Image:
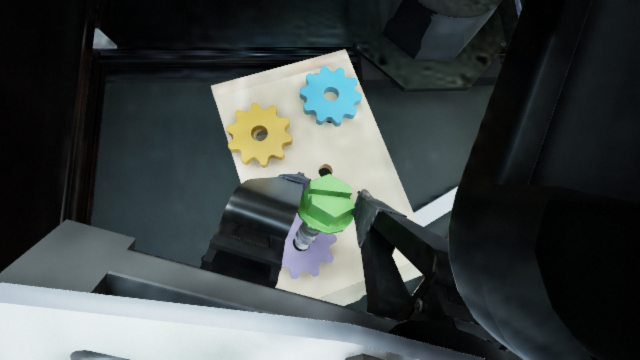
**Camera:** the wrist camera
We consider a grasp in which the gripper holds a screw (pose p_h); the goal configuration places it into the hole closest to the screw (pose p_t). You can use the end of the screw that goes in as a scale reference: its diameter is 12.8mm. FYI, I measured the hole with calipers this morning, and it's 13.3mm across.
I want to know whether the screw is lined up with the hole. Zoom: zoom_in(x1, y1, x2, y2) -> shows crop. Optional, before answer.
zoom_in(230, 190, 330, 290)
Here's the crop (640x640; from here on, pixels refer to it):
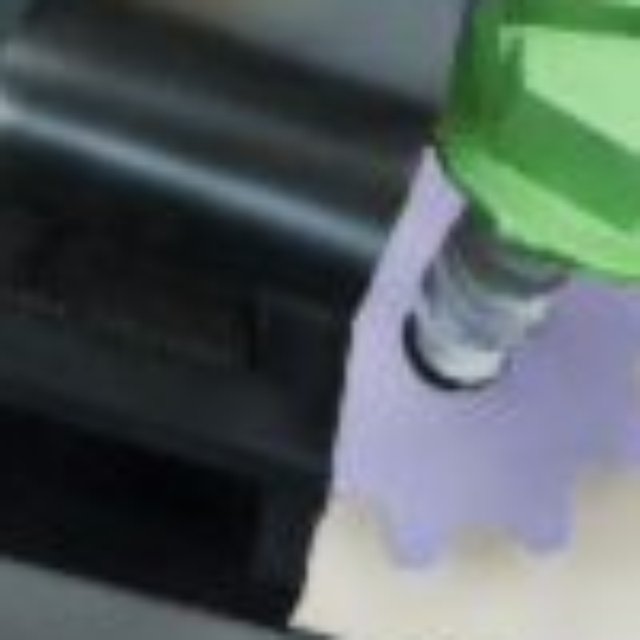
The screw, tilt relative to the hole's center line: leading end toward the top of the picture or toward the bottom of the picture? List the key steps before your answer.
Leading end at (462, 333)
50 mm back along its center line: (623, 90)
If it were straight, that would be at (471, 316)
The difference has a component of 233.3 px toward the top of the picture
At about 12.0 px/mm, that's 233.3 / 12.0 = 19.4 mm
Its upper end leans asin(19.4 / 50) = 23° that way, so its leading end points toward the bottom of the picture
Answer: down
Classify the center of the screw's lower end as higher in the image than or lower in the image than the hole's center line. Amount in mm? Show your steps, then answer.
Leading end at (462, 333), hole at (458, 334)
Gap along the axis ≈ 25.5 mm
Pushed straight in, it lands at (459, 339)
Its miss has a component of 4.9 px toward the bottom of the picture
Scale that way ≈ 8.64 px/mm
Offset = 4.9 / 8.64 = 0.6 mm
Answer: lower, 0.6 mm
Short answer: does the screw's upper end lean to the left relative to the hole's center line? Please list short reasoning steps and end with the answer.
Leading end at (462, 333)
50 mm back along its center line: (623, 90)
If it were straight, that would be at (471, 316)
The difference has a component of 155.0 px to the right
At about 11.93 px/mm, that's 155.0 / 11.93 = 13.0 mm
Its upper end leans asin(13.0 / 50) = 15° that way, so its leading end points to the left
Answer: no
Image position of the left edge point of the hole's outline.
(401, 334)
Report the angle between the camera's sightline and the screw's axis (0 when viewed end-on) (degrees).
30°
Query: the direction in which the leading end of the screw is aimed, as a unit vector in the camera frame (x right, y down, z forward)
[-0.32, 0.57, 0.75]
